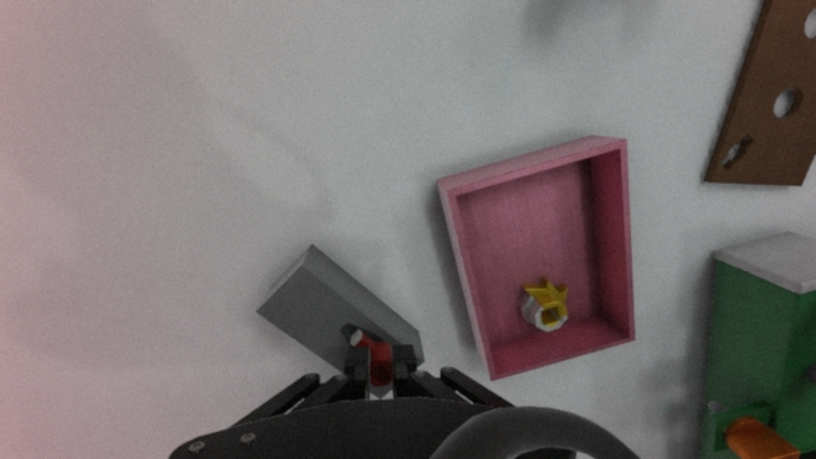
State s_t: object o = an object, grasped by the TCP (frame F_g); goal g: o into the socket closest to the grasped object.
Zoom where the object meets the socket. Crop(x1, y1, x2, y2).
crop(290, 270, 420, 400)
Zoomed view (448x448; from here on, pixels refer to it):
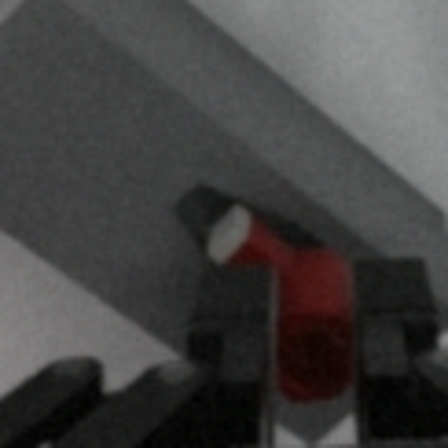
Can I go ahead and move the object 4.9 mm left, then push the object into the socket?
Not yet. Tilt the object's rear end 8.2° away from the camera, pivoting on its leading end. Then make that move, and push it straight in.
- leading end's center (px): [285, 269]
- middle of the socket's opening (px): [249, 245]
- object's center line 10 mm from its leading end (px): [284, 313]
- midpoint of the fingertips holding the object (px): [313, 326]
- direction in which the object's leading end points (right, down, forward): [-0.08, -0.19, 0.98]
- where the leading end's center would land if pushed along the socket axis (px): [286, 247]
